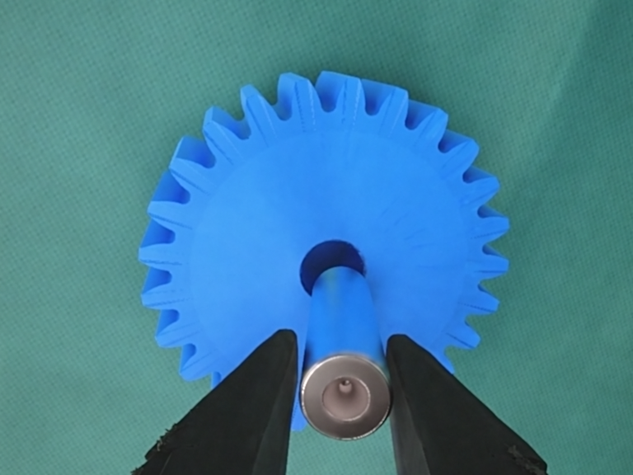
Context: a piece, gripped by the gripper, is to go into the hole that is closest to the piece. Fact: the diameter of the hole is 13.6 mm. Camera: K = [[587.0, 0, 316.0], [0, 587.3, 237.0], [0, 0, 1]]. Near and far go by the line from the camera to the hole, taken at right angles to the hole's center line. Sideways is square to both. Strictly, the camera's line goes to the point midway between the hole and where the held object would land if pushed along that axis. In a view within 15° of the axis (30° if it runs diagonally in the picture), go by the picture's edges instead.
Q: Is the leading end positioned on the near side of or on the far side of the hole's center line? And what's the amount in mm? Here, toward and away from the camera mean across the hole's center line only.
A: Far side, 3.2 mm

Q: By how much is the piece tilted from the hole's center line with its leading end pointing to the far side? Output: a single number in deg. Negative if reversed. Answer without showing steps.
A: 12

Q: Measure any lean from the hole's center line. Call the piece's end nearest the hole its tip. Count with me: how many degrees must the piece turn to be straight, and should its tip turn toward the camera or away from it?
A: 12 degrees, toward the camera.

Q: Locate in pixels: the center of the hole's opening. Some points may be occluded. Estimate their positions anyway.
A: (333, 271)

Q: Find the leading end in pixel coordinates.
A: (341, 294)

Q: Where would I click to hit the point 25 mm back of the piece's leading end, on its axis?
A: (342, 333)

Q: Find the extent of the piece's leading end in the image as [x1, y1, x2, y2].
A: [312, 266, 369, 321]

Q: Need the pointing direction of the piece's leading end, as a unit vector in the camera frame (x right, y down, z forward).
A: [0.03, -0.17, 0.99]

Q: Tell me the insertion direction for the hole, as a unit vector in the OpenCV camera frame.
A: [-0.16, -0.31, 0.94]

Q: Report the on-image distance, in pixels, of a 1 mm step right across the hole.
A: 4.6

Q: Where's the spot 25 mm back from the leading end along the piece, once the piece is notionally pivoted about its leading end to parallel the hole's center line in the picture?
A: (369, 352)

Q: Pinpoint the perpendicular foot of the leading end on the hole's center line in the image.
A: (337, 280)

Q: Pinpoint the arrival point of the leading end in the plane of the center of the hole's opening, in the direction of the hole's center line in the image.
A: (336, 285)
